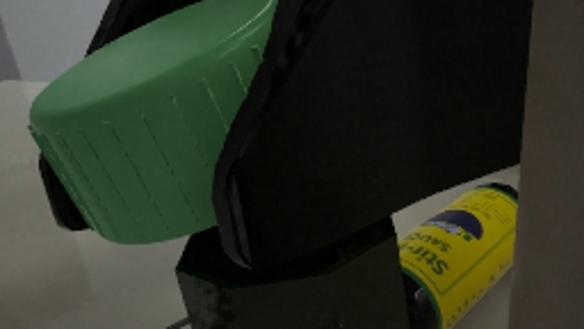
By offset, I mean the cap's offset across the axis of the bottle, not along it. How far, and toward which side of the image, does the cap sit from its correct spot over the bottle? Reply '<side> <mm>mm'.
left 7.9mm
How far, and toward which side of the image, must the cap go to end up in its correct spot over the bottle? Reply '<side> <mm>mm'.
right 7.9mm
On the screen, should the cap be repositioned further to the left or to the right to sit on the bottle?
It should be repositioned further to the right.
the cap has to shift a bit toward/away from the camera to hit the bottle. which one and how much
toward, 6.1 mm
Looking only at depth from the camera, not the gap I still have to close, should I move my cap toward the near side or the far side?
Toward the near side.
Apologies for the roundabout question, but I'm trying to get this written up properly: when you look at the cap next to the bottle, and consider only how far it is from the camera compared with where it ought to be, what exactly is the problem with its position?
It's too far from the camera
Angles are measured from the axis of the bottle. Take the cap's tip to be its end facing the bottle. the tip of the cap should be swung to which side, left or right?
left
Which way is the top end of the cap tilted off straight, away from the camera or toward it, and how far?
Toward the camera, 7 degrees
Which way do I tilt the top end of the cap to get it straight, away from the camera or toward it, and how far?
Away from the camera, 7 degrees
